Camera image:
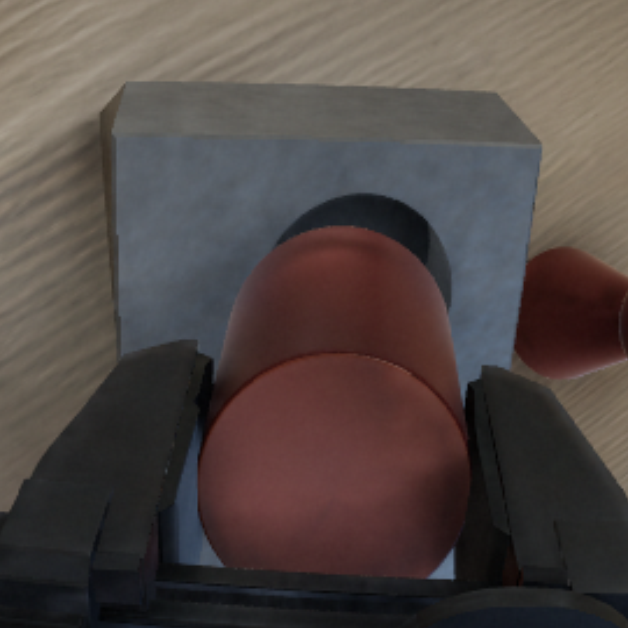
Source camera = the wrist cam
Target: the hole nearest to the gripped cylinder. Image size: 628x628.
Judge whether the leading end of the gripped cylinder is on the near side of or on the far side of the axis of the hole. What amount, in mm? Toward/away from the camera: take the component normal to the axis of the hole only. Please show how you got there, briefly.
Leading end at [338, 346], hole at [355, 300]
Gap along the axis ≈ 29.8 mm
Pushed straight in, it lands at [321, 268]
Its miss has a component of 39.7 px to the near side
Scale that way ≈ 4.84 px/mm
Offset = 39.7 / 4.84 = 8.2 mm
Answer: near side, 8.2 mm
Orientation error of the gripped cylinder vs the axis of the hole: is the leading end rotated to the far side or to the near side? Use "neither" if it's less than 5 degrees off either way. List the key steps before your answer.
Leading end at [338, 346]
30 mm back along its center line: [338, 450]
If it were straight, that would be at [362, 451]
The difference has a component of 6.7 px to the near side
At about 6.04 px/mm, that's 6.7 / 6.04 = 1.1 mm
Its back end leans asin(1.1 / 30) = 2° that way, so its leading end points to the far side
Answer: neither
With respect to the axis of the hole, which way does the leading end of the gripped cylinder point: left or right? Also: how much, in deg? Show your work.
Leading end at [338, 346]
30 mm back along its center line: [338, 450]
If it were straight, that would be at [362, 451]
The difference has a component of 22.5 px left
At about 7.39 px/mm, that's 22.5 / 7.39 = 3.0 mm
Its back end leans asin(3.0 / 30) = 6° that way, so its leading end points right
Answer: right, 6 degrees
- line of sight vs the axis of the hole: 27 degrees
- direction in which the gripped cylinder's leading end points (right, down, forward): [-0.02, -0.44, 0.90]
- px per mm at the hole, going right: 5.3
